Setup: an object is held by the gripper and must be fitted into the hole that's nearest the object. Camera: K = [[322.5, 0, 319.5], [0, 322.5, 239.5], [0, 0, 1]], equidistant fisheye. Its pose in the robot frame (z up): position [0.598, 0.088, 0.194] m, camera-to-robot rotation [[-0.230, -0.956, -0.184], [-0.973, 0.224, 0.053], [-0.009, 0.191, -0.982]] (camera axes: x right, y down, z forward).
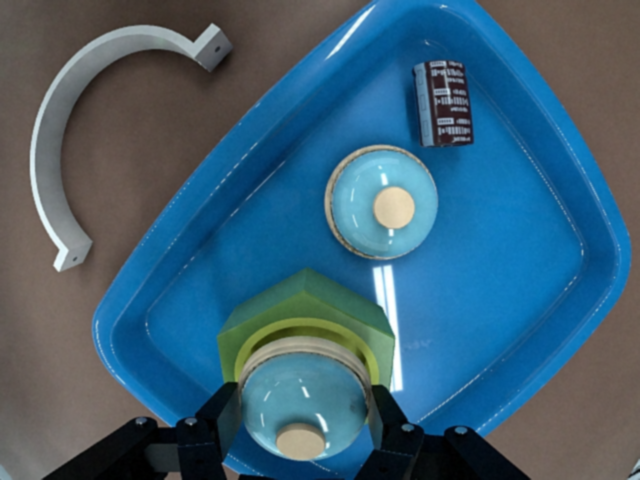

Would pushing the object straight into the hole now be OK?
Not yet. Shift the object 4.5 mm further from the camera. Then guide it straight in.
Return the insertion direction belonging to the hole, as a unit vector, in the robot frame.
[0.00, 0.00, -1.00]
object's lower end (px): (305, 391)
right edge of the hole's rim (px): (370, 385)
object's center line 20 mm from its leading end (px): (302, 416)
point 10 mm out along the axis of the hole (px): (305, 393)
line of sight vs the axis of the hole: 36°
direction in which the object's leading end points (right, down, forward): [0.01, -0.19, 0.98]
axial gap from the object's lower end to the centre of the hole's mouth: 14.1 mm
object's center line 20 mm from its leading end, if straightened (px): (302, 416)
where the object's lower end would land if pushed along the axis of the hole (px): (306, 375)
